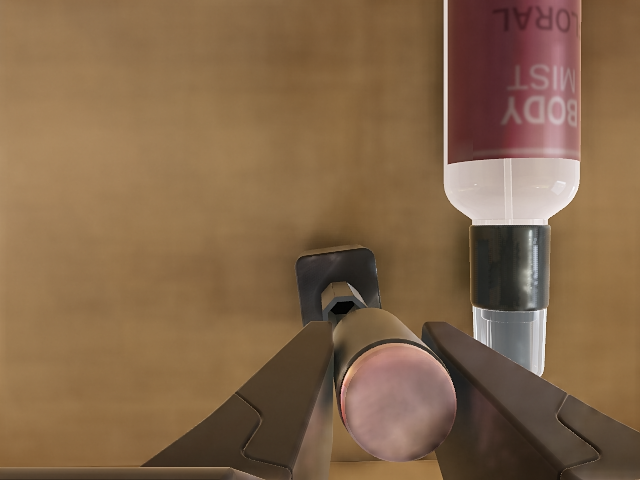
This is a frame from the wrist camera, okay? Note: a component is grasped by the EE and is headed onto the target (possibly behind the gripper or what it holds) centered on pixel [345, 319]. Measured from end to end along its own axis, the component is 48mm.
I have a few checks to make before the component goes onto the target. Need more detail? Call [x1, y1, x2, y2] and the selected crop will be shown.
[280, 280, 460, 460]
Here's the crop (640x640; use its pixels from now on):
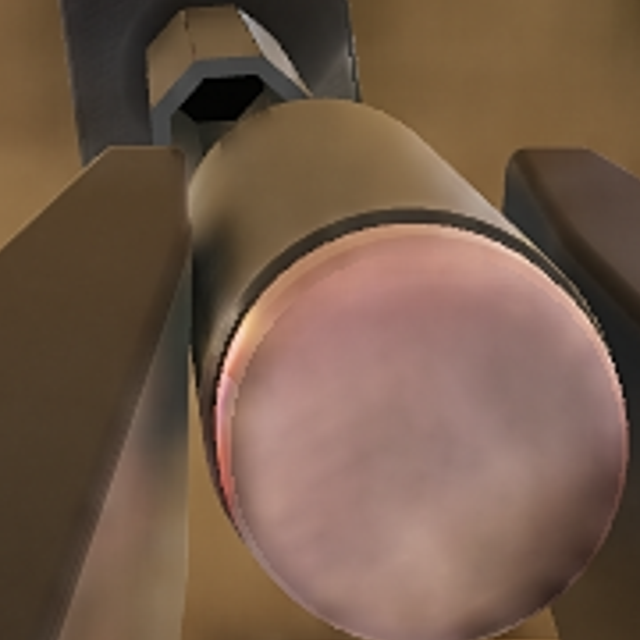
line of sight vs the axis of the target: 9°
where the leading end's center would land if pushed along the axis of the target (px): (283, 158)
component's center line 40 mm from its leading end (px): (403, 402)
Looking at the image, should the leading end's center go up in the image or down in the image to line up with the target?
up
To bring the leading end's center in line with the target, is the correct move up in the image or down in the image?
up
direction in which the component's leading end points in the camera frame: [0.00, 0.02, 1.00]
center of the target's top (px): (234, 139)
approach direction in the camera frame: [-0.01, -0.02, 1.00]
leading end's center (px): (321, 242)
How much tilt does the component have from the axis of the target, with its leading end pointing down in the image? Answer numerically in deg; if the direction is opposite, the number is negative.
+3
